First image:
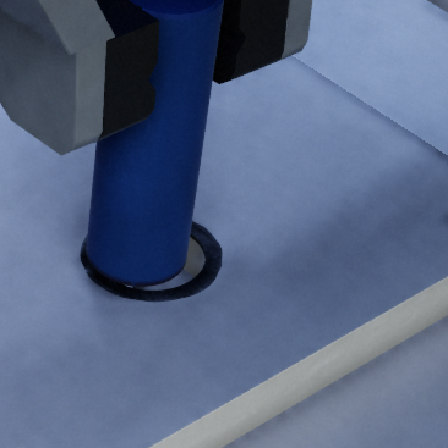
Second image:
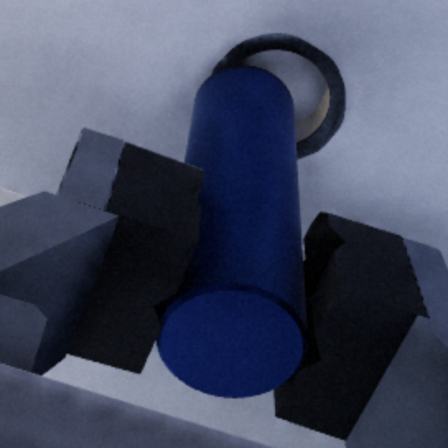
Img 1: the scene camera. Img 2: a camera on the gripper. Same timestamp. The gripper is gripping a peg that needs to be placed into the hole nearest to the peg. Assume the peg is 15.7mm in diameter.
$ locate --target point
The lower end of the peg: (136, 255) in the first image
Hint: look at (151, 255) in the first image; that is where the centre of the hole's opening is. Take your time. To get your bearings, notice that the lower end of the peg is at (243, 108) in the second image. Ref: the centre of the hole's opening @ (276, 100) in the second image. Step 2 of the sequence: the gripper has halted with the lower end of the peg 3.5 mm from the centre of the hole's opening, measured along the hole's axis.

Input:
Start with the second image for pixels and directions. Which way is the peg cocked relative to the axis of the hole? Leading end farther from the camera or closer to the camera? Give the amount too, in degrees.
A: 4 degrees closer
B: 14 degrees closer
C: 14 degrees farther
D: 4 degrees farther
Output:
A
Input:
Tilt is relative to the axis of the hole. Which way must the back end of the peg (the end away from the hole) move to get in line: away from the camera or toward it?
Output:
Toward it
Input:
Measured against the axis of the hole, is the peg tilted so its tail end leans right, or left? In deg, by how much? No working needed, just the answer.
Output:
1 degree right
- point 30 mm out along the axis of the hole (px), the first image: (156, 96)
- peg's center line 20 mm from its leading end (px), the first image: (148, 152)
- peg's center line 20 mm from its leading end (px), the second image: (240, 182)
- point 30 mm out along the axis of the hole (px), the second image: (276, 199)
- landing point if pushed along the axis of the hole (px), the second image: (244, 99)
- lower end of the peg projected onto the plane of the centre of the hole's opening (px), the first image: (135, 273)
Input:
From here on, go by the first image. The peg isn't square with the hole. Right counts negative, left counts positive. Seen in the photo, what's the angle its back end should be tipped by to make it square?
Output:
4°
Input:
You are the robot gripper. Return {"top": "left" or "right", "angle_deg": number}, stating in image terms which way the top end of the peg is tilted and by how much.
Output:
{"top": "right", "angle_deg": 4}
